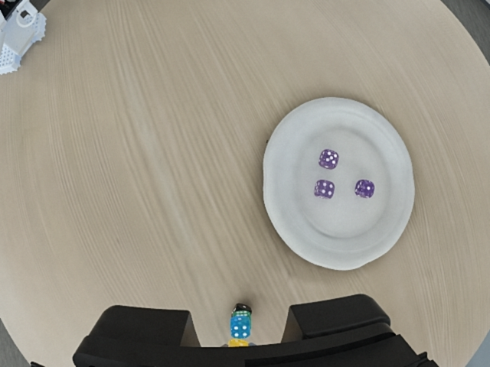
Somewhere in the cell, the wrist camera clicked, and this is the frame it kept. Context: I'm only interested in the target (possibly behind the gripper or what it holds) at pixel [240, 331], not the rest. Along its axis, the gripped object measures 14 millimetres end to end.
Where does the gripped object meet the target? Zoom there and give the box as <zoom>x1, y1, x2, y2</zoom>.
<zoom>190, 267, 290, 367</zoom>
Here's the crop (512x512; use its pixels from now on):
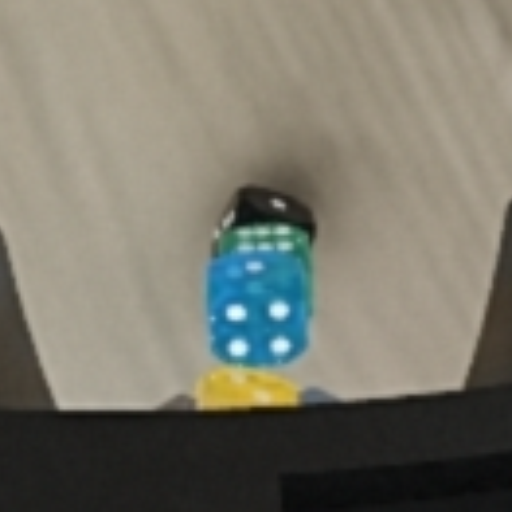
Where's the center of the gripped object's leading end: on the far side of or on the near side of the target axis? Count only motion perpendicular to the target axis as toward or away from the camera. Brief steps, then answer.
Leading end at [241, 409], target at [258, 329]
Gap along the axis ≈ 15.6 mm
Pushed straight on, it lands at [238, 353]
Its miss has a component of 22.8 px to the far side
Scale that way ≈ 5.85 px/mm
Offset = 22.8 / 5.85 = 3.9 mm
Answer: far side
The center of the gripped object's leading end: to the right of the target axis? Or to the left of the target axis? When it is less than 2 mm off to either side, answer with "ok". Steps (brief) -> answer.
Leading end at [241, 409], target at [258, 329]
Gap along the axis ≈ 15.6 mm
Pushed straight on, it lands at [238, 353]
Its miss has a component of 21.5 px left
Scale that way ≈ 7.15 px/mm
Offset = 21.5 / 7.15 = 3.0 mm
Answer: left
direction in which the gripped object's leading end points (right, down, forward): [-0.06, 0.11, 0.99]
